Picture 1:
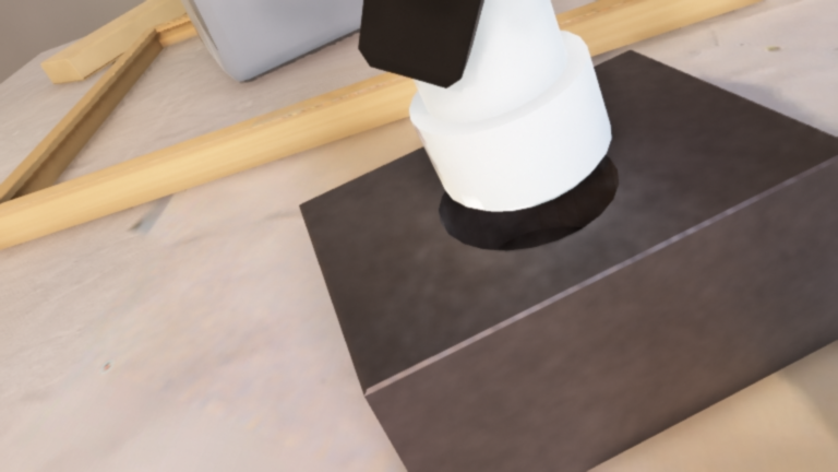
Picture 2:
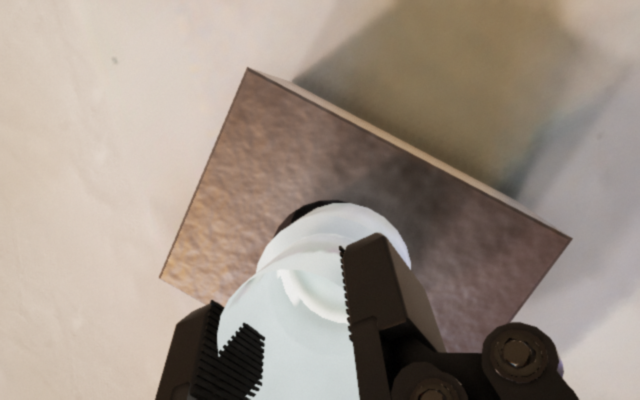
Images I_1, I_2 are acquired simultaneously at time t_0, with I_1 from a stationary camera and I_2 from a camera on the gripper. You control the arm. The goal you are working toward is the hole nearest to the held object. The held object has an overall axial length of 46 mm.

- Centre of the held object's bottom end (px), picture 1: (526, 159)
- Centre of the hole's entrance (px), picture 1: (524, 190)
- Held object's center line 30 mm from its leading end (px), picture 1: (478, 34)
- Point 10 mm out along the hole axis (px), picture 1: (513, 151)
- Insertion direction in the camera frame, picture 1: [0.32, 0.77, 0.56]
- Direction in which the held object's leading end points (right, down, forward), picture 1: [0.40, 0.72, 0.57]
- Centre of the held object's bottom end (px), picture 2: (344, 267)
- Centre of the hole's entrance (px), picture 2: (331, 265)
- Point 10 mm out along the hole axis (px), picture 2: (325, 279)
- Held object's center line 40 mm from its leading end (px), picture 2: (303, 340)
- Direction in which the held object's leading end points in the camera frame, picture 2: [0.25, -0.17, 0.95]
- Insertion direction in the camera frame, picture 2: [0.17, -0.21, 0.96]
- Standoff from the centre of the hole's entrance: 4.8 mm
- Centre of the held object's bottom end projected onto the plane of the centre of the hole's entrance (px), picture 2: (345, 261)
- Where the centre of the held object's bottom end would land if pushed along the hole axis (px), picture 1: (531, 177)
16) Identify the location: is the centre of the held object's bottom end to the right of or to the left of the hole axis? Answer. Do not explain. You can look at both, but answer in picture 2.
Right
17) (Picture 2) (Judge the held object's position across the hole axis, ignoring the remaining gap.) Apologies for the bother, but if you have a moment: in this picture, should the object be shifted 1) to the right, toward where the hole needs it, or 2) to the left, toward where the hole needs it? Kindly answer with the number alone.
2
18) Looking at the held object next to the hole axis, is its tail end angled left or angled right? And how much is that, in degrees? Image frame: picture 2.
Left, 5°
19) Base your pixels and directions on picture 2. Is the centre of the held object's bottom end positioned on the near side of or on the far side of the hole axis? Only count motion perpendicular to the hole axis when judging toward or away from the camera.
Near side
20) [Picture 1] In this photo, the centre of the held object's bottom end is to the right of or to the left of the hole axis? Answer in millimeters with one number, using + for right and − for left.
2.0
